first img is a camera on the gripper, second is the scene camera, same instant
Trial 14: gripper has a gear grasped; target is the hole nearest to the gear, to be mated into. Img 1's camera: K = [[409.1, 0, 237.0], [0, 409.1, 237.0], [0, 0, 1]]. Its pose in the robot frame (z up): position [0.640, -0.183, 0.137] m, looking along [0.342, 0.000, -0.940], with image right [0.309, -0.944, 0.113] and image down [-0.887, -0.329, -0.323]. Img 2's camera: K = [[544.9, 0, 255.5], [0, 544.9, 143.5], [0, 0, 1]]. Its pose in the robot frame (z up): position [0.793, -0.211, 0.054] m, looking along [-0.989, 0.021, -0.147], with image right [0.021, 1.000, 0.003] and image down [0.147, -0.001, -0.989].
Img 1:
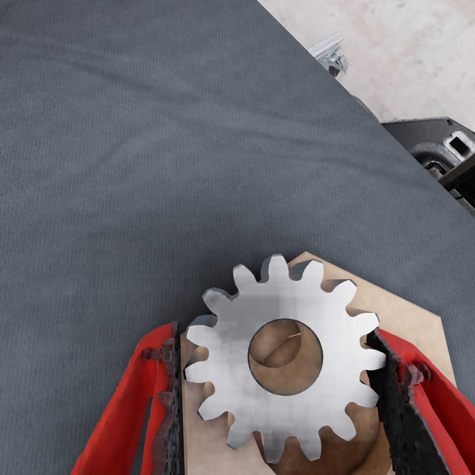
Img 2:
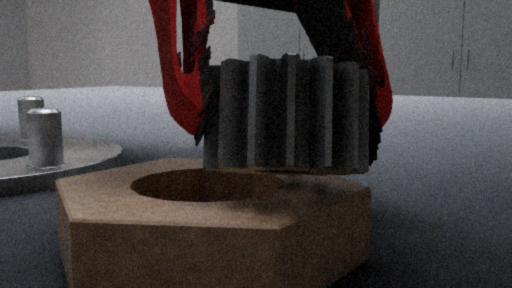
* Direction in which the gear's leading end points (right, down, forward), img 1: [-0.01, 0.11, 0.99]
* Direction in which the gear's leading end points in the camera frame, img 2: [-0.02, 0.99, -0.10]
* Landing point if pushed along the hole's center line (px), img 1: (269, 340)
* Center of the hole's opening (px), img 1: (328, 409)
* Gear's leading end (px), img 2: (284, 171)
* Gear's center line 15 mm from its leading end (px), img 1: (279, 348)
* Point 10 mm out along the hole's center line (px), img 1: (341, 412)
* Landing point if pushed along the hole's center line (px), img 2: (284, 192)

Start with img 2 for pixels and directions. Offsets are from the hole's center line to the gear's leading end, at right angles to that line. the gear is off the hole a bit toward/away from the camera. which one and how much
toward, 12.2 mm

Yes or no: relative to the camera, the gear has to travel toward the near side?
No
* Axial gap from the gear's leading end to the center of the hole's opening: 5.5 mm
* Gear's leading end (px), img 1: (273, 339)

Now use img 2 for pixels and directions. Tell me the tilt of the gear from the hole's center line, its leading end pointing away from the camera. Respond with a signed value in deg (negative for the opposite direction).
-14

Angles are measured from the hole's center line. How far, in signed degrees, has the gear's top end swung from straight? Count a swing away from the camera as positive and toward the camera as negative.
+14°
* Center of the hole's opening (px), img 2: (208, 182)

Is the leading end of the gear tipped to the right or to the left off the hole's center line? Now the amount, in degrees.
2° left

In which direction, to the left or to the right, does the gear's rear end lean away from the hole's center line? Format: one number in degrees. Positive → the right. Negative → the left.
2
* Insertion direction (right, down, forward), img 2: [0.00, 0.99, 0.15]
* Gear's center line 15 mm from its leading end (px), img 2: (285, 114)

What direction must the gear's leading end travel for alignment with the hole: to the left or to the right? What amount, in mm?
20.4 mm left
